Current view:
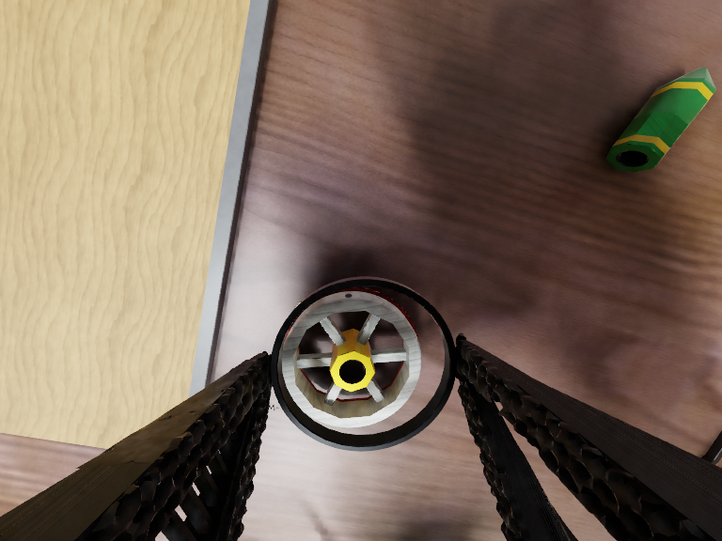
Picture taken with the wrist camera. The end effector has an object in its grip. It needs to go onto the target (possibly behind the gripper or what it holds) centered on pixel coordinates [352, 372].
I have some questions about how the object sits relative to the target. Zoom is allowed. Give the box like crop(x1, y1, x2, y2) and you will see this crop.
crop(200, 220, 480, 500)
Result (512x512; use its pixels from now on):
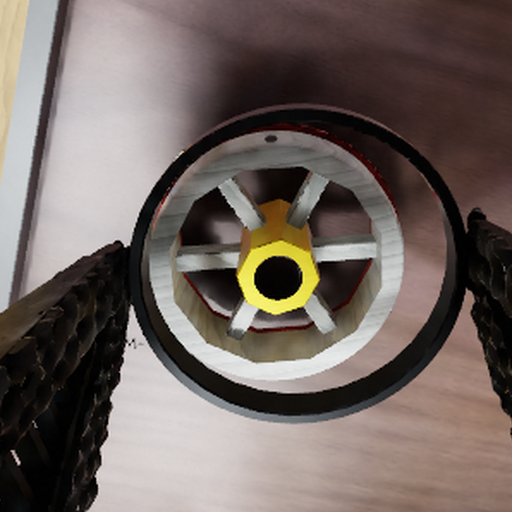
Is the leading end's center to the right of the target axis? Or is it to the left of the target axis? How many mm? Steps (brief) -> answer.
Leading end at (299, 261), target at (278, 278)
Gap along the axis ≈ 6.9 mm
Pushed straight on, it lands at (297, 245)
Its miss has a component of 21.4 px to the right
Scale that way ≈ 4.14 px/mm
Offset = 21.4 / 4.14 = 5.2 mm
Answer: 5.2 mm right
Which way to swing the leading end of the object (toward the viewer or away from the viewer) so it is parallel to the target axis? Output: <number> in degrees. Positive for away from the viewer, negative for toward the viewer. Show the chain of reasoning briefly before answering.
Leading end at (299, 261)
10 mm back along its center line: (302, 288)
If it were straight, that would be at (302, 288)
The difference has a component of 0.4 px toward the viewer
At about 4.52 px/mm, that's 0.4 / 4.52 = 0.1 mm
Its rear end leans asin(0.1 / 10) = 1° that way, so its leading end points away from the viewer
Answer: -1
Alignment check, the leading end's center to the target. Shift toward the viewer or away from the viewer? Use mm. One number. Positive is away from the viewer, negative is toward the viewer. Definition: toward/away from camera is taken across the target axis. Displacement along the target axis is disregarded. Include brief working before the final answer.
Leading end at (299, 261), target at (278, 278)
Gap along the axis ≈ 6.9 mm
Pushed straight on, it lands at (297, 245)
Its miss has a component of 31.7 px toward the viewer
Scale that way ≈ 3.81 px/mm
Offset = 31.7 / 3.81 = 8.3 mm
Answer: 8.3
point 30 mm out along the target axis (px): (282, 380)
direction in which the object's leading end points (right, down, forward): [-0.04, -0.16, 0.99]
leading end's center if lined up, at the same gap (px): (279, 296)
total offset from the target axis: 9.8 mm
